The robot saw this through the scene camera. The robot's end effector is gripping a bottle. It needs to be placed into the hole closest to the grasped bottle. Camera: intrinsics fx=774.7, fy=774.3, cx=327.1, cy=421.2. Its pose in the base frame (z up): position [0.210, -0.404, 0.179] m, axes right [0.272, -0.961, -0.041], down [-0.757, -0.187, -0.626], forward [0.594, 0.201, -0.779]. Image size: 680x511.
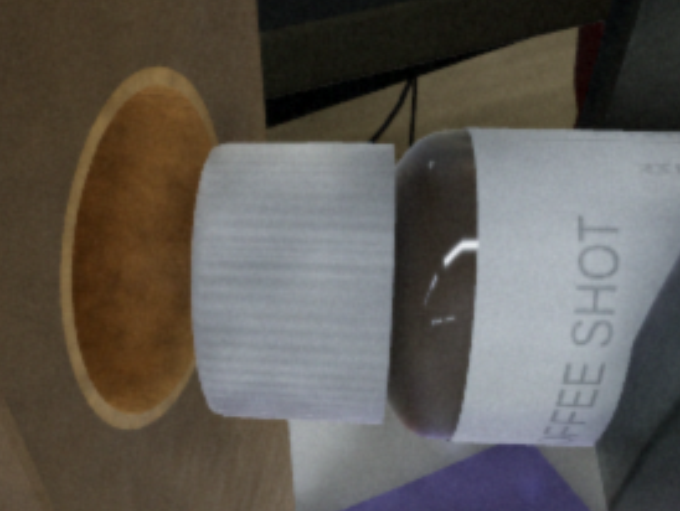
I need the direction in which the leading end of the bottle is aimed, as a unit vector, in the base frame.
[-0.23, 0.97, 0.04]
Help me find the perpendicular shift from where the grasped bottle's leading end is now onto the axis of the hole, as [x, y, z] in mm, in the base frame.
[-0.5, 0.0, 2.2]
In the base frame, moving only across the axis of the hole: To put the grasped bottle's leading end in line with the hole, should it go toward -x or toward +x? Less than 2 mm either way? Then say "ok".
ok
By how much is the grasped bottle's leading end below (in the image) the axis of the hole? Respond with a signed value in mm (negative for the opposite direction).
+1.3
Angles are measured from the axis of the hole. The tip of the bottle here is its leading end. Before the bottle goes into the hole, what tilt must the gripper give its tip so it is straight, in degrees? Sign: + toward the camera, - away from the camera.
-11°
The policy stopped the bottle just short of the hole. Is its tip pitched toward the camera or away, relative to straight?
Its tip is pitched toward the camera.
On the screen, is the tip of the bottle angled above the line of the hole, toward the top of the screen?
No
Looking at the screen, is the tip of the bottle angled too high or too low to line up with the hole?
Too low
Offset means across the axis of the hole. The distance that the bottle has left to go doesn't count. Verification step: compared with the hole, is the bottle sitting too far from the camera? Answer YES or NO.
YES
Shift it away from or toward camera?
Toward
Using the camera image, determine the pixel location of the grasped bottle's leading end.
(215, 283)
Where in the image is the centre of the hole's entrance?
(159, 257)
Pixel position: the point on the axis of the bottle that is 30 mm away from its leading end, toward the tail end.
(597, 293)
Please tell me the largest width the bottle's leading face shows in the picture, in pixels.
272 px
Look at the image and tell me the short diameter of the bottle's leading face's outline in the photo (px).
48 px
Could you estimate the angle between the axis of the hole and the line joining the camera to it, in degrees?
65°
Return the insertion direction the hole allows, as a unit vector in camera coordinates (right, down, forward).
[-0.96, -0.19, 0.20]
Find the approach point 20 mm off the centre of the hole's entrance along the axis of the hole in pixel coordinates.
(412, 297)
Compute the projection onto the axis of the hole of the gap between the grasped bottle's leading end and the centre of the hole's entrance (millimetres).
4.1 mm
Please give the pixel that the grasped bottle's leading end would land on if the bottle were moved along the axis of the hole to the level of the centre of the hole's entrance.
(168, 275)
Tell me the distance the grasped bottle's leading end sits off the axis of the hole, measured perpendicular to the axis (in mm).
2.3 mm
